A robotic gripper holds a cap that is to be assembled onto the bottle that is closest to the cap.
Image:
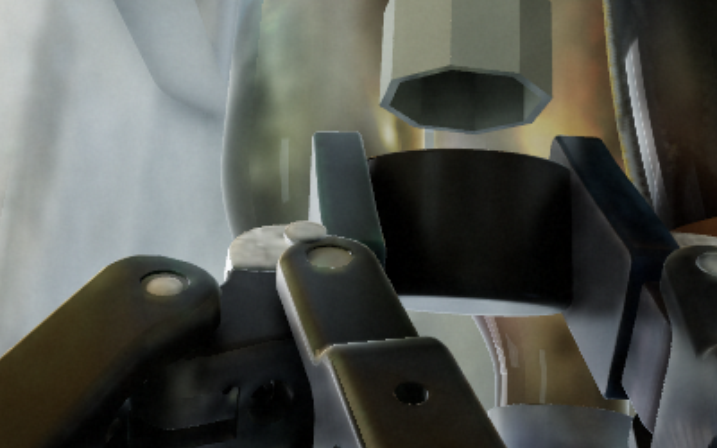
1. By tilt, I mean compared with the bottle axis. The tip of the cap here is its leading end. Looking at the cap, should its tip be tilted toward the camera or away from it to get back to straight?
away
